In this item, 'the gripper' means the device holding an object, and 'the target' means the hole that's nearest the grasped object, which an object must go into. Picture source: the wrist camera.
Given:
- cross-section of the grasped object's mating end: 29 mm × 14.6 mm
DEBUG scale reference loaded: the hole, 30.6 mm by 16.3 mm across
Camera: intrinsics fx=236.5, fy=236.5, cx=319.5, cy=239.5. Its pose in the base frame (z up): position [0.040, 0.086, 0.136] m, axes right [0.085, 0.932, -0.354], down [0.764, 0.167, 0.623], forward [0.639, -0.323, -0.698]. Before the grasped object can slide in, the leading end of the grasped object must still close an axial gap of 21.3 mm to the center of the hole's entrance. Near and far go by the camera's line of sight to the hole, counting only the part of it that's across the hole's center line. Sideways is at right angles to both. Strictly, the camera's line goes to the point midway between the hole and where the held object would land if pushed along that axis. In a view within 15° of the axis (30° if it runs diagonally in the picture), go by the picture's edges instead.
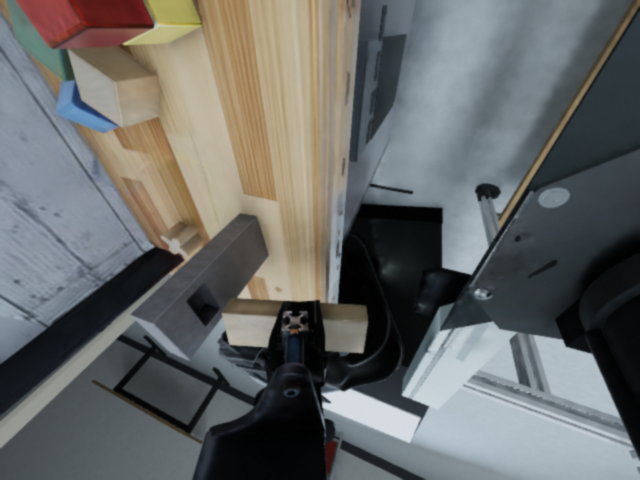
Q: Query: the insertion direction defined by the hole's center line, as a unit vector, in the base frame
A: [0.00, -1.00, 0.00]

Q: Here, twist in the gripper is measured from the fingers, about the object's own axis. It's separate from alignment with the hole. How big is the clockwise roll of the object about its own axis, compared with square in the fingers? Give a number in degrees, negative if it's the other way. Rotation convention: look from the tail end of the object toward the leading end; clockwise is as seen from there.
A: 0.6

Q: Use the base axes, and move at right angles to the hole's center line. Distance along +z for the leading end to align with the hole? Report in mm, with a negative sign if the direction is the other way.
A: -3

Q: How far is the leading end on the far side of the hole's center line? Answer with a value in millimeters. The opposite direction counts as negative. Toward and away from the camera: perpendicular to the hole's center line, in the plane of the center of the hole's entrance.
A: 3

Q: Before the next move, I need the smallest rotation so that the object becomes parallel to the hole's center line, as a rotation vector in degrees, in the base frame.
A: [16, 0, 5]

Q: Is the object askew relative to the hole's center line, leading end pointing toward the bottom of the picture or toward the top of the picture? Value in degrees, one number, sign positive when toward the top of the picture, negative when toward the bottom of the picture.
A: -12.7

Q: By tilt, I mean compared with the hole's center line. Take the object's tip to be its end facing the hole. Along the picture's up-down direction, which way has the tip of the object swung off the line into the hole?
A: Downward

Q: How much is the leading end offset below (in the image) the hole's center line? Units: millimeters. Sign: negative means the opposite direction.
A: 5

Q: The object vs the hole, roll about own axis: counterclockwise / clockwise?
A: Clockwise

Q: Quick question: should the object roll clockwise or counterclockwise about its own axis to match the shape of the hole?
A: Counterclockwise

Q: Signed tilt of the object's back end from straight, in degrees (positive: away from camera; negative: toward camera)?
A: +10.6°

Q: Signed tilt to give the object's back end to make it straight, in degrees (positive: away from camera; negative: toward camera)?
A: -10.6°
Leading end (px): (229, 321)
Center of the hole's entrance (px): (204, 304)
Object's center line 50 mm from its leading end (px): (304, 327)
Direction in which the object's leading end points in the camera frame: [-1.00, -0.05, 0.07]
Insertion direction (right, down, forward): [-0.93, -0.17, 0.32]
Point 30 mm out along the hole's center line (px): (240, 316)
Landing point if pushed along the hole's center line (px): (204, 312)
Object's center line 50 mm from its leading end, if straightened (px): (297, 344)
